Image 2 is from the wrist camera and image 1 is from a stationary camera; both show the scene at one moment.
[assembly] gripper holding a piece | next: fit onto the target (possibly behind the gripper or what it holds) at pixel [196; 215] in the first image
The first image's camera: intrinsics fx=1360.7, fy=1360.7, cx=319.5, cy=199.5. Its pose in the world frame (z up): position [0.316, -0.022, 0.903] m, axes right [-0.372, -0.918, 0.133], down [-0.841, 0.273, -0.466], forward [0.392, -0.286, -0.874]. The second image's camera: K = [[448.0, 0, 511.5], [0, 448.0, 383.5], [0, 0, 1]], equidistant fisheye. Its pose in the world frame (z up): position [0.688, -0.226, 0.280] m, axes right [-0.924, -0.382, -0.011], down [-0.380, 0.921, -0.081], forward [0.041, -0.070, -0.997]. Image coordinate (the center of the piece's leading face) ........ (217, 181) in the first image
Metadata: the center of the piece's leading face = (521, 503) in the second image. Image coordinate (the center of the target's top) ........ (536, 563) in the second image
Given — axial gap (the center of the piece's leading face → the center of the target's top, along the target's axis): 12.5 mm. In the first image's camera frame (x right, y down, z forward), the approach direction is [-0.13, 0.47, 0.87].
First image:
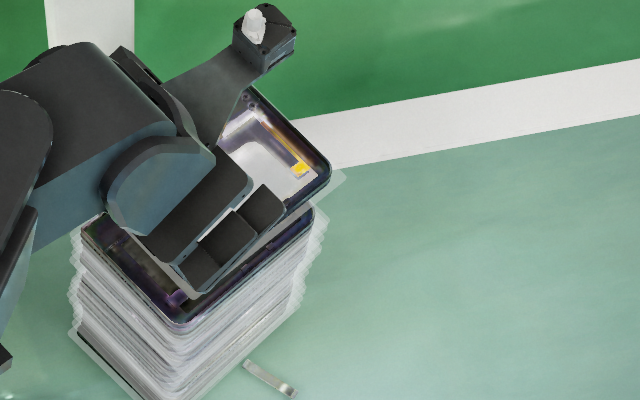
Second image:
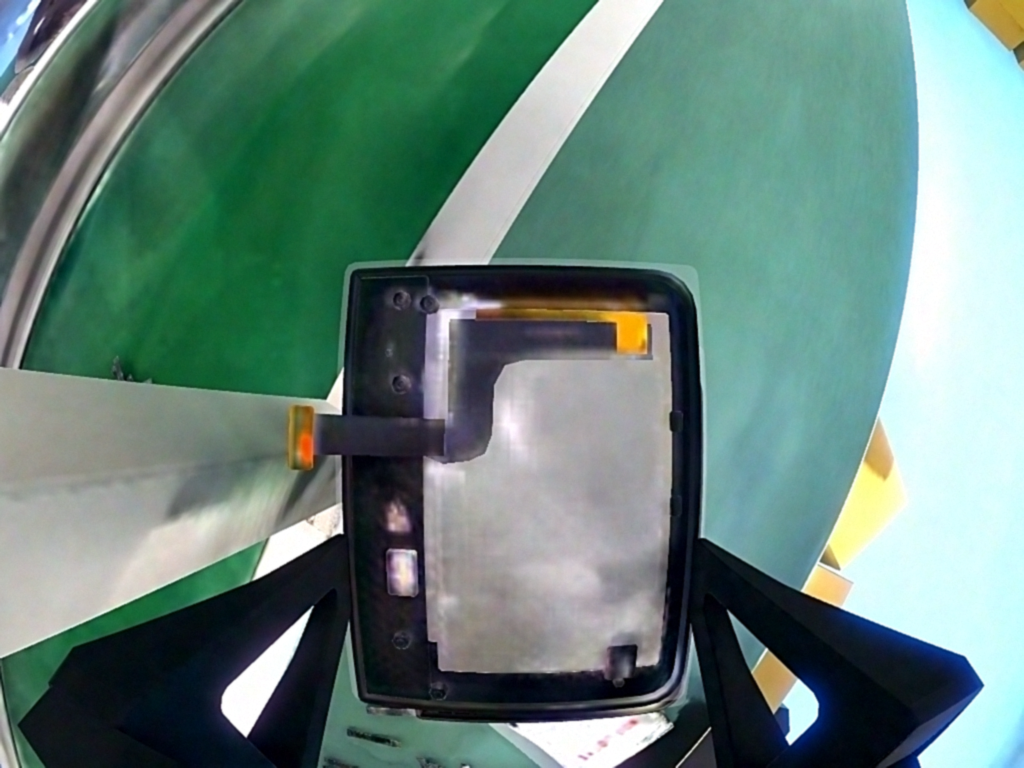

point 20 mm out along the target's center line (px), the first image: (198, 200)
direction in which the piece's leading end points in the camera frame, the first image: [-0.15, 0.47, 0.87]
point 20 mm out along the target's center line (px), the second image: (539, 587)
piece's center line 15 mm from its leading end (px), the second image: (523, 514)
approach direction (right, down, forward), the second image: [0.01, 0.08, 1.00]
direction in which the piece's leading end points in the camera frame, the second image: [0.00, 0.09, 1.00]
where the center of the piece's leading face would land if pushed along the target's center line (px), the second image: (521, 495)
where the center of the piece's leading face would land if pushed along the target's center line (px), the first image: (216, 191)
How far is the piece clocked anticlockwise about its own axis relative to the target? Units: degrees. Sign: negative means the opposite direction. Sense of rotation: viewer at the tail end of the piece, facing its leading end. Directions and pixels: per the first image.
-1
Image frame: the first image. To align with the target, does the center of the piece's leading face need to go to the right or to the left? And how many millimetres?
left, 10.3 mm
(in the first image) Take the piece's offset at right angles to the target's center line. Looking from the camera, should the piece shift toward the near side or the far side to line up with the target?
Near side
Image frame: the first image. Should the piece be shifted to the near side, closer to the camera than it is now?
Yes
